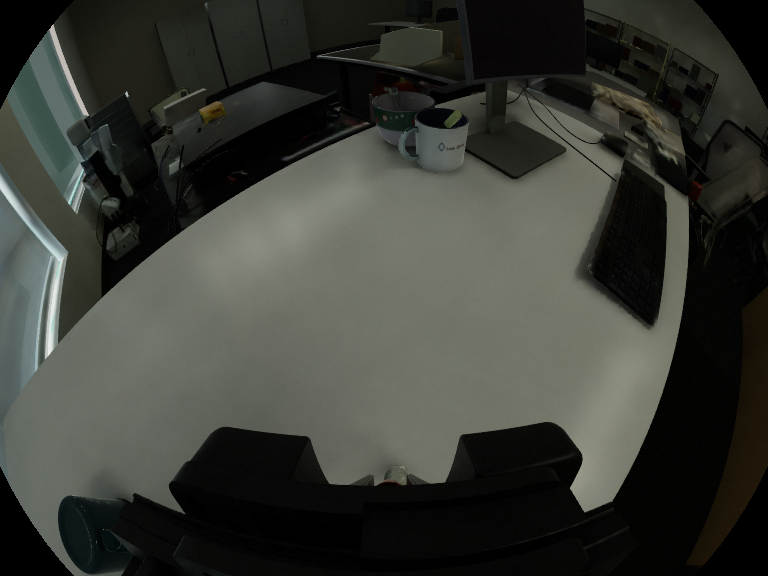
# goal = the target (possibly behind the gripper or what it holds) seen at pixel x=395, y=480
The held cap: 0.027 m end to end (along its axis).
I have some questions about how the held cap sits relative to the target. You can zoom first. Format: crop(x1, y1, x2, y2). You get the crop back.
crop(340, 440, 440, 540)
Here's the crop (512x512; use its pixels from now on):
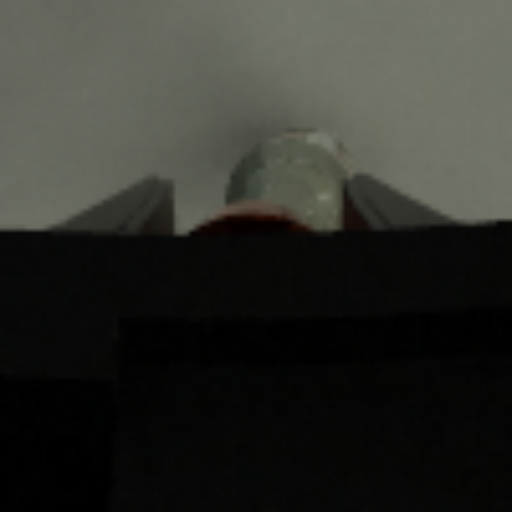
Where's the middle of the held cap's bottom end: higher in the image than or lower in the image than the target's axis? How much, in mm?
lower, 5 mm
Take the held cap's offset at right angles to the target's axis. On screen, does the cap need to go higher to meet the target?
Yes
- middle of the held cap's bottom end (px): [258, 262]
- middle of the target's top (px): [285, 207]
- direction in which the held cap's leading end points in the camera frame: [0.08, 0.46, 0.88]
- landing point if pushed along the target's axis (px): [262, 245]
